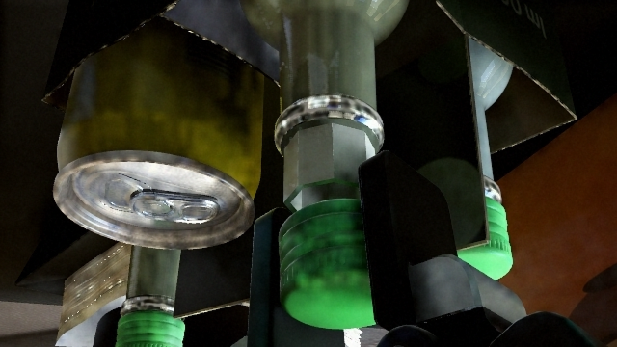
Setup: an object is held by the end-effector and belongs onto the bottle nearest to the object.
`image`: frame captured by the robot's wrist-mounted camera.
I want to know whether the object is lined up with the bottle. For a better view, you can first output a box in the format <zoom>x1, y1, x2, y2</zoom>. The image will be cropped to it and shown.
<zoom>240, 110, 470, 340</zoom>
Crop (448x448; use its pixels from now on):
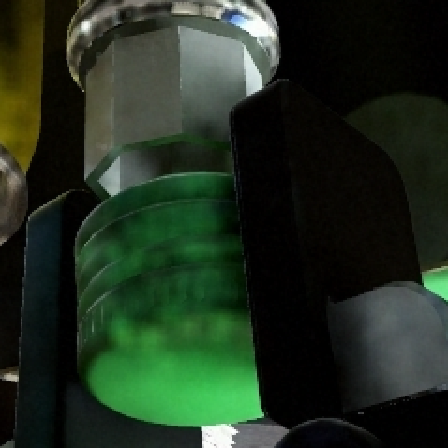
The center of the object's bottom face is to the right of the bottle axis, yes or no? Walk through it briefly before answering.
Leading end at (194, 232), bottle at (178, 181)
Gap along the axis ≈ 7.2 mm
Pushed straight on, it lands at (192, 174)
Its miss has a component of 14.4 px to the right
Scale that way ≈ 8.98 px/mm
Offset = 14.4 / 8.98 = 1.6 mm
Answer: yes
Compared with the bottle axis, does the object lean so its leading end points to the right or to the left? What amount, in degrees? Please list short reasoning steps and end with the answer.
Leading end at (194, 232)
10 mm back along its center line: (199, 314)
If it were straight, that would be at (197, 319)
The difference has a component of 2.0 px to the right
At about 9.7 px/mm, that's 2.0 / 9.7 = 0.2 mm
Its tail end leans asin(0.2 / 10) = 1° that way, so its leading end points to the left
Answer: left, 1 degree
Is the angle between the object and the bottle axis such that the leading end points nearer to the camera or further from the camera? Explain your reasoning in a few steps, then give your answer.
If it were straight, the object would be seen about 64° from end-on
It's seen about 57° from end-on
Its tail end leans 64 - 57 = 7° nearer to the camera, so its leading end points further from the camera
Answer: further
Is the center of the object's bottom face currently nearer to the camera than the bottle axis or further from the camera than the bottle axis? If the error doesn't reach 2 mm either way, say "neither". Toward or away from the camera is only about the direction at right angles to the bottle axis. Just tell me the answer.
neither
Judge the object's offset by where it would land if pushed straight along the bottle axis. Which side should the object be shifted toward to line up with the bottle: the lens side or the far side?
the far side
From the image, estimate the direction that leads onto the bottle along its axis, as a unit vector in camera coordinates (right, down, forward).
[-0.01, -0.85, 0.52]
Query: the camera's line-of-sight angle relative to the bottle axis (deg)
61 degrees
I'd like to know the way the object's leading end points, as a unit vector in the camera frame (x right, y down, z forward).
[-0.02, -0.79, 0.61]
